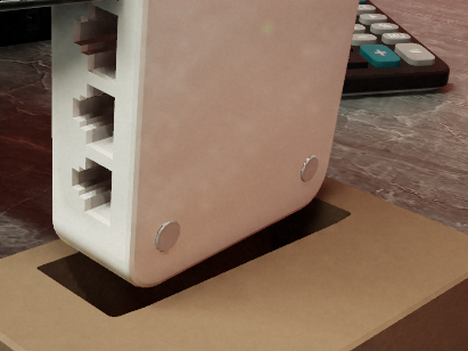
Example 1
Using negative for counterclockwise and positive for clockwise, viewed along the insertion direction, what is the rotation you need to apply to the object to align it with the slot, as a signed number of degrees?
+7°
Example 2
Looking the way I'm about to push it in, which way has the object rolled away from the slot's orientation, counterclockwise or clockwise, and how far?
Counterclockwise, 7°.
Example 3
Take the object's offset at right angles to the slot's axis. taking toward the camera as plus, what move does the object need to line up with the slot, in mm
+1.9 mm
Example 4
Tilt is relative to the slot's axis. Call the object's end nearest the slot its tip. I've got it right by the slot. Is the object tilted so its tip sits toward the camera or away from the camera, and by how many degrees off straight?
Tip away from the camera, 4°
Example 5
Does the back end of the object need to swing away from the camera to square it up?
Yes
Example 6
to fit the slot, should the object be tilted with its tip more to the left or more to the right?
right
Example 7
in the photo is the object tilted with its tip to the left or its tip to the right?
left
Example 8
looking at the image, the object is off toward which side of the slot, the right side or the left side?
the left side
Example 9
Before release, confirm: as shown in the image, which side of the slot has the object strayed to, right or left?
Left
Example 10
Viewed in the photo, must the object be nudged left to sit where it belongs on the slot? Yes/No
No
